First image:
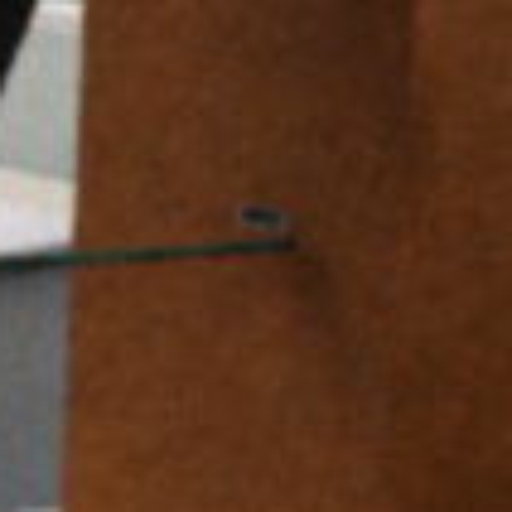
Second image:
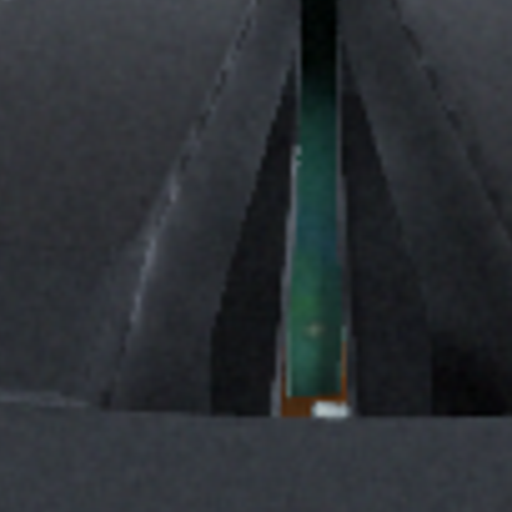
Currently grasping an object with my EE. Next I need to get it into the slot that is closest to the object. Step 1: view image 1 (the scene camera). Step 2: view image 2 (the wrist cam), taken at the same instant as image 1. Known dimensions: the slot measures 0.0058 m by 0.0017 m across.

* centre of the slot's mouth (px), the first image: [260, 218]
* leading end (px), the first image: [277, 245]
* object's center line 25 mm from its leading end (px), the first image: [44, 260]
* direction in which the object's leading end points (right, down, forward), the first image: [0.80, -0.12, 0.59]
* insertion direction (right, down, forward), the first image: [0.80, -0.12, 0.59]
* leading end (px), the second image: [313, 392]
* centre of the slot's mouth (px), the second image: [346, 411]
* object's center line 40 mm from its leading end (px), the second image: [320, 63]
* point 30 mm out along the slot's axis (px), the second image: [354, 180]
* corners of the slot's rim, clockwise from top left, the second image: [315, 403], [377, 407], [377, 420], [314, 416]
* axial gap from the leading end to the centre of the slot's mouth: 1 mm
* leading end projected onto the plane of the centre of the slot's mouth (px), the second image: [313, 395]
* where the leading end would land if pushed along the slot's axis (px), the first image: [282, 244]
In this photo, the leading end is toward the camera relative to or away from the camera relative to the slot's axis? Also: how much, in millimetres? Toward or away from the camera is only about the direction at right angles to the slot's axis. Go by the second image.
away, 2 mm
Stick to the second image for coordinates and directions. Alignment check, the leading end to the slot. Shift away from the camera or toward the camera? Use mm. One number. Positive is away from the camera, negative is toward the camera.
-2
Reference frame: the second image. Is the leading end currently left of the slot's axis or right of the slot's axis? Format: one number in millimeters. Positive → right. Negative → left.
-3
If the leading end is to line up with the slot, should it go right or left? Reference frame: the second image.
right
